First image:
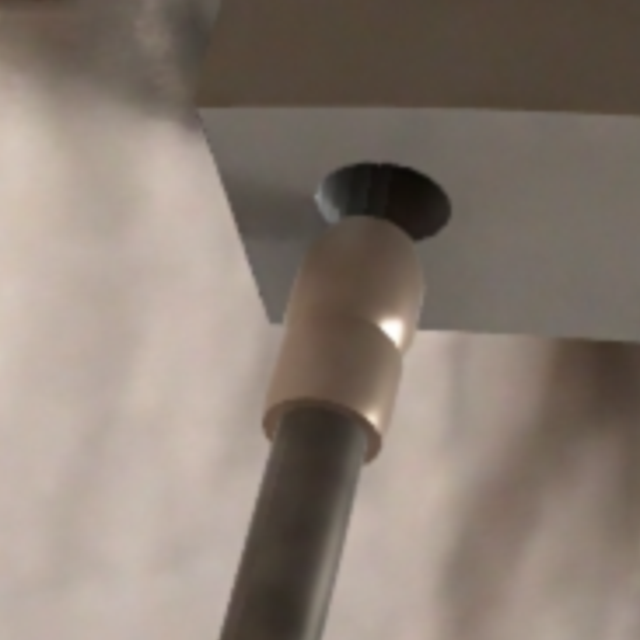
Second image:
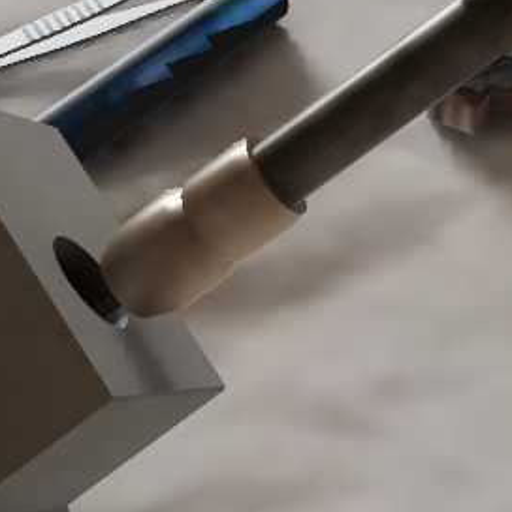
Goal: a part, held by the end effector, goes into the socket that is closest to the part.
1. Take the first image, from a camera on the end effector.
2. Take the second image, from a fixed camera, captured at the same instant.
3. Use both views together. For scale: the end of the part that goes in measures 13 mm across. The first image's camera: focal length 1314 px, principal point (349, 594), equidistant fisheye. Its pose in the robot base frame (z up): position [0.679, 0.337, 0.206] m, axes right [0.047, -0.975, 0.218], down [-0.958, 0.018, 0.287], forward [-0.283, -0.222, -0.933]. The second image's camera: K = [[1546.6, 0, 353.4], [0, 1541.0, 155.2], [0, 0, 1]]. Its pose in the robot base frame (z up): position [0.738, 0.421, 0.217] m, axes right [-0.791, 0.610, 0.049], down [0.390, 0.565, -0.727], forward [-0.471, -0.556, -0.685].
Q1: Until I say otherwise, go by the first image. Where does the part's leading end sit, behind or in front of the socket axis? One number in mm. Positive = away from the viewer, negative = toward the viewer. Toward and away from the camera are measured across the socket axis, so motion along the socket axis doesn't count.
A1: 5.5
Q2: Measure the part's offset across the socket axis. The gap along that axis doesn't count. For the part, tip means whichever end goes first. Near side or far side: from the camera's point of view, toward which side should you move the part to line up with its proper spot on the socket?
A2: Near side
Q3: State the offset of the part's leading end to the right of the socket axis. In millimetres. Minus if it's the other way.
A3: -0.7
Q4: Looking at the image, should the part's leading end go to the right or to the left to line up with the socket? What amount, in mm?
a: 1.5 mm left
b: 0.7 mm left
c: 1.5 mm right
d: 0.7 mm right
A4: d
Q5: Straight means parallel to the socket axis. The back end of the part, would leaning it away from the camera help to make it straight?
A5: Yes
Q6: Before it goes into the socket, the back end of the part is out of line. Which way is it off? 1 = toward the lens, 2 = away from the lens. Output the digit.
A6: 1
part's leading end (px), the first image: (371, 241)
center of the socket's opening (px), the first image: (383, 204)
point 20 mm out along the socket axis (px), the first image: (359, 369)
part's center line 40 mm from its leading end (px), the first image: (289, 564)
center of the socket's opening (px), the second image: (90, 281)
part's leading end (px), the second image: (121, 289)
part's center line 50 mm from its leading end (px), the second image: (434, 58)
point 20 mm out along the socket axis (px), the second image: (217, 185)
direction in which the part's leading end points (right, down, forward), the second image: [-0.78, 0.57, 0.27]
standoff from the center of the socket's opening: 1.0 mm
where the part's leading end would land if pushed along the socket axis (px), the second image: (115, 294)
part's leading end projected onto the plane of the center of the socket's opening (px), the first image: (372, 234)
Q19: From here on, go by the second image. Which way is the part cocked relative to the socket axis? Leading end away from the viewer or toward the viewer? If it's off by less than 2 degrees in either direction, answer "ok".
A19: away
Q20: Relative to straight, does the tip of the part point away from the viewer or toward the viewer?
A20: away
